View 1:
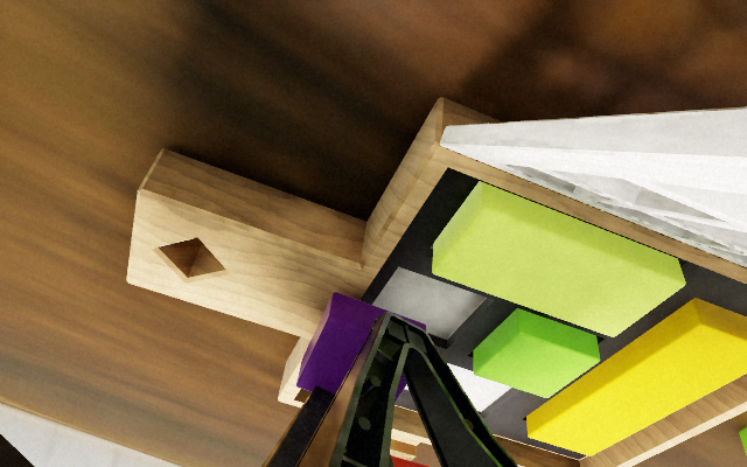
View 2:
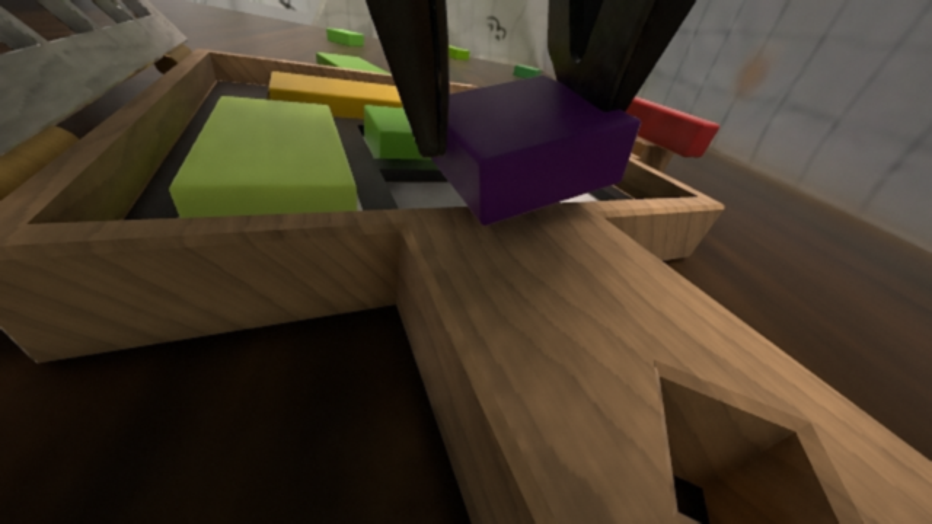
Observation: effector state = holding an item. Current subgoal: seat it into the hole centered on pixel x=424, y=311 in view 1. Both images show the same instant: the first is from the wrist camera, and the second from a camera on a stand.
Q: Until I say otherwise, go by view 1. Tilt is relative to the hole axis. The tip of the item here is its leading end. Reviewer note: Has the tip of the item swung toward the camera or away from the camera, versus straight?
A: The tip has swung 15° away from the camera.
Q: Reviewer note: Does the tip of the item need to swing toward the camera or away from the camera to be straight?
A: The tip needs to swing 15° toward the camera.
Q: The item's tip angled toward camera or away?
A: away
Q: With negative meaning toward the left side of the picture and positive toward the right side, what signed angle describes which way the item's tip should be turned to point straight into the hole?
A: +3°
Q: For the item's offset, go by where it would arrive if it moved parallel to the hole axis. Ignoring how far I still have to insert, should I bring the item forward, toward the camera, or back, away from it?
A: I should bring it back.
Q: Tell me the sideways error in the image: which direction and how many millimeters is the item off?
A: Left, 16.7 mm
